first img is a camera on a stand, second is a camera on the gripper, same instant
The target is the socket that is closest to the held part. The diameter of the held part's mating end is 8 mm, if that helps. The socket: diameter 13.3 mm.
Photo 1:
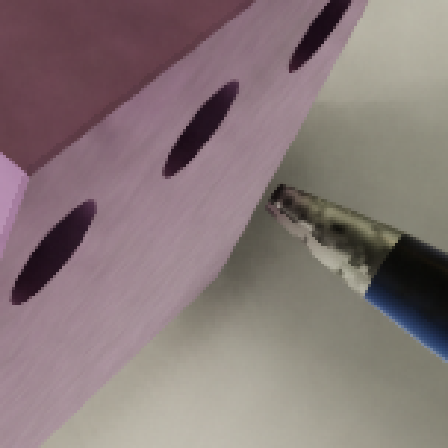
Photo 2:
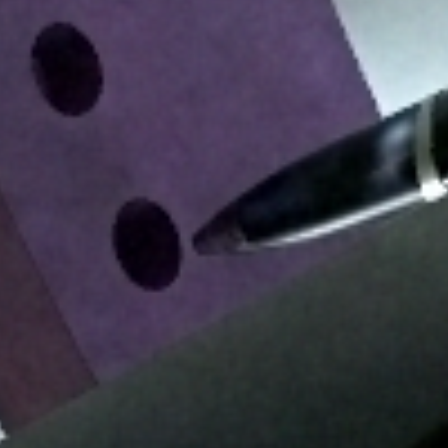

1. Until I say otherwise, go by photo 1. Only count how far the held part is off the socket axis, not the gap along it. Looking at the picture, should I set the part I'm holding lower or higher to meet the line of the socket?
higher
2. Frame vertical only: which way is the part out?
Toward the bottom
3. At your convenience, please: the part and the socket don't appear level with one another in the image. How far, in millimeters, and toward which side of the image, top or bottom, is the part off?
Toward the bottom, 0.8 mm
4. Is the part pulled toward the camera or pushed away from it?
pulled
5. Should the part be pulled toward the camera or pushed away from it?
pushed
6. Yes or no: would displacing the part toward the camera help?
No
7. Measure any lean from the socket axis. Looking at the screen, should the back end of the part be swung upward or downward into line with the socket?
downward
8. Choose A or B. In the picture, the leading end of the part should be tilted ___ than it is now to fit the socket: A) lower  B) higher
B
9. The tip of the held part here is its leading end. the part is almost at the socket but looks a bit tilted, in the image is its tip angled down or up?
its tip is angled down.
